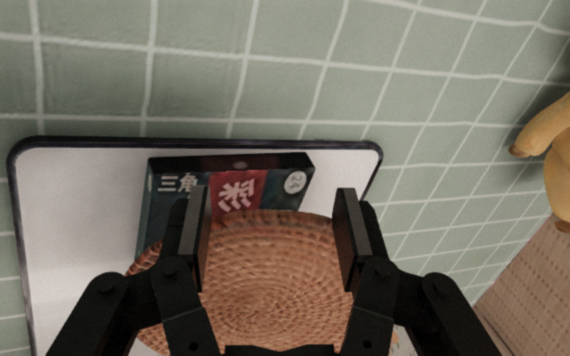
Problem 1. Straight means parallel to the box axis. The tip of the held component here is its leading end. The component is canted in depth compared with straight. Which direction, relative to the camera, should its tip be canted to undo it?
Toward the camera
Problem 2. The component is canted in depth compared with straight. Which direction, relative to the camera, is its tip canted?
Away from the camera
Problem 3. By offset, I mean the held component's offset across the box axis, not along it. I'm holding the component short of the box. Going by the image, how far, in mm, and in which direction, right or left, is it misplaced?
15.5 mm, right
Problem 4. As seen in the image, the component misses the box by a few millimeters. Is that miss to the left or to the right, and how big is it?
To the right, 15.5 mm
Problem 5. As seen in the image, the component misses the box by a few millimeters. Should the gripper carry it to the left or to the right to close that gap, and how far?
To the left, 15.5 mm
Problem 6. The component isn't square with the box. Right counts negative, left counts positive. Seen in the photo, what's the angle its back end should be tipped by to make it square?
-17°
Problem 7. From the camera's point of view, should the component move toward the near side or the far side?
Toward the far side.
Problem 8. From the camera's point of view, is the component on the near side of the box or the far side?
The near side.
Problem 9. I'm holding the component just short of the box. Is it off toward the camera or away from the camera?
It's off toward the camera.
